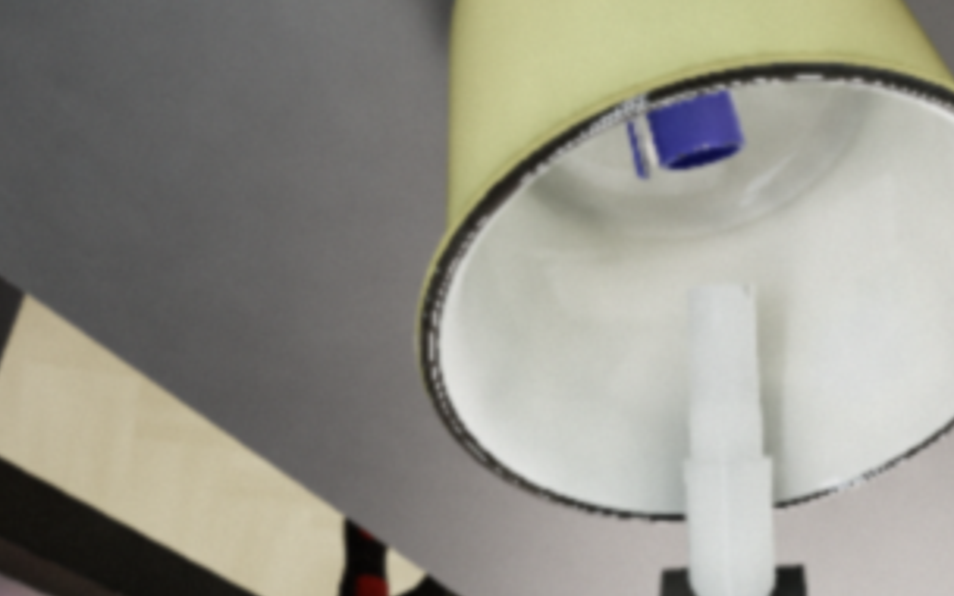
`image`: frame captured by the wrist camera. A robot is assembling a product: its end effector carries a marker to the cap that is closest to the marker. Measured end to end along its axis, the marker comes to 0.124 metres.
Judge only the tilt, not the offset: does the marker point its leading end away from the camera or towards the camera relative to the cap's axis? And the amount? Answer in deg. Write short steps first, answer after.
If it were straight, the marker would be seen about 85° from end-on
It's seen about 86° from end-on
Its rear end leans 86 - 85 = 1° away from the camera, so its leading end points towards the camera
Answer: 1 degree towards
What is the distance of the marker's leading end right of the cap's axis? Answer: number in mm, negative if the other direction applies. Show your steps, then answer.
Leading end at [719, 287], cap at [703, 157]
Gap along the axis ≈ 22.7 mm
Pushed straight in, it lands at [686, 162]
Its miss has a component of 18.0 px left
Scale that way ≈ 5.7 px/mm
Offset = 18.0 / 5.7 = 3.2 mm
Answer: -3.2
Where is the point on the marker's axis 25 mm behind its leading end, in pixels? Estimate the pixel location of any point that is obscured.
[725, 429]
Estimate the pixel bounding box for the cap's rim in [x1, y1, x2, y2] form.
[667, 145, 739, 169]
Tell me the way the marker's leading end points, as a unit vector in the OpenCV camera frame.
[-0.04, -1.00, 0.02]
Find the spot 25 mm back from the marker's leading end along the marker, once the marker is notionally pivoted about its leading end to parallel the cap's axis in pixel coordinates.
[756, 425]
